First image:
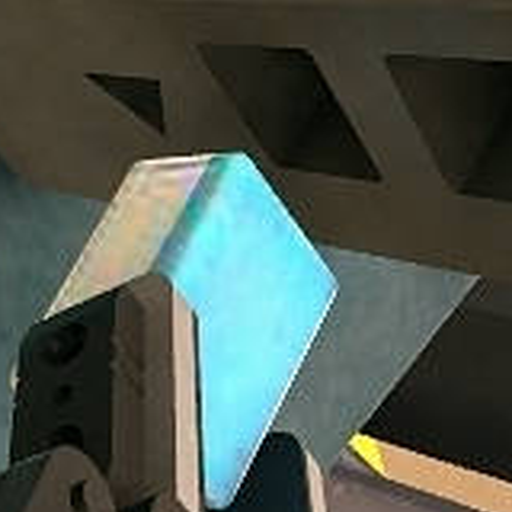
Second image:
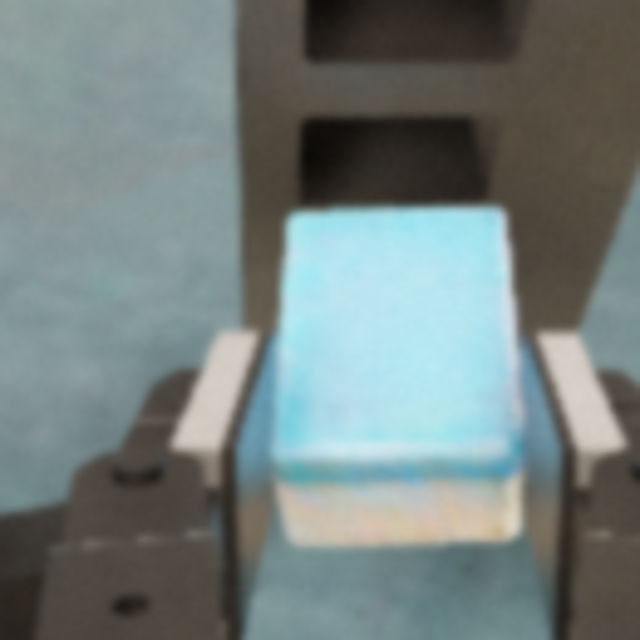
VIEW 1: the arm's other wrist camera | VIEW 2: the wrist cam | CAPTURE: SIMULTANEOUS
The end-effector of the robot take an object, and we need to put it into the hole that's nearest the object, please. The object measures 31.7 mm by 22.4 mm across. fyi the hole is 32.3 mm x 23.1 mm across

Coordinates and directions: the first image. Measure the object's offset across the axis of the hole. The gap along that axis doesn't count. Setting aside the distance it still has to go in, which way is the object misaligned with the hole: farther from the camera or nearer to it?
Nearer
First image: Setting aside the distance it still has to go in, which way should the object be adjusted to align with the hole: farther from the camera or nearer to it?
Farther
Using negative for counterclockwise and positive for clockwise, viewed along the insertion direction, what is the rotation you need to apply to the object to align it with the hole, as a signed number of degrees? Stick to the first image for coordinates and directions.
+7°
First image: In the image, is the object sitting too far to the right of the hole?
Yes
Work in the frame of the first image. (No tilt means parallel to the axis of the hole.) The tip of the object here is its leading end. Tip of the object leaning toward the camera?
No
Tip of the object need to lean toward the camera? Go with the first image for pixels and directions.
Yes
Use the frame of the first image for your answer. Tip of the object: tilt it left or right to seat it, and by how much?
Right by 2°
